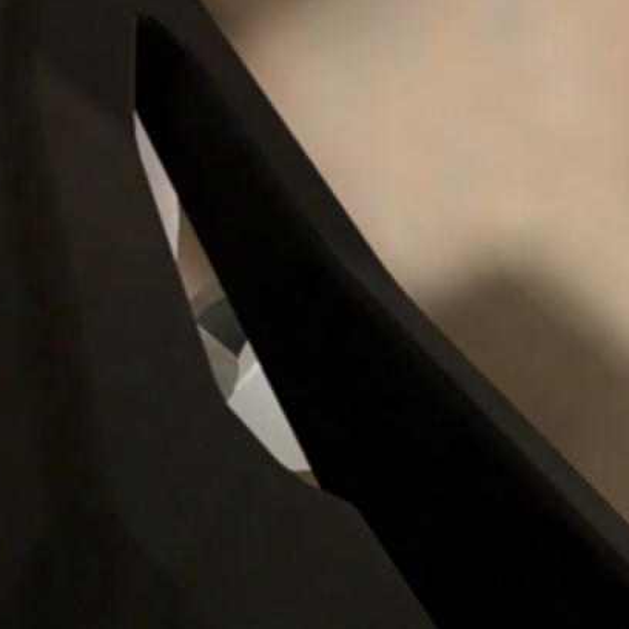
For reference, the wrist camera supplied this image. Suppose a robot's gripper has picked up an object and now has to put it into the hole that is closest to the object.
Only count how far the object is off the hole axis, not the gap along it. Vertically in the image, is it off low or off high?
Low
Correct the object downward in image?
No
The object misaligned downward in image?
Yes
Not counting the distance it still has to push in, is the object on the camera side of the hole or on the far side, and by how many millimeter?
On the camera side, 4.5 mm.
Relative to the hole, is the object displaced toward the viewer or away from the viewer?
Toward the viewer
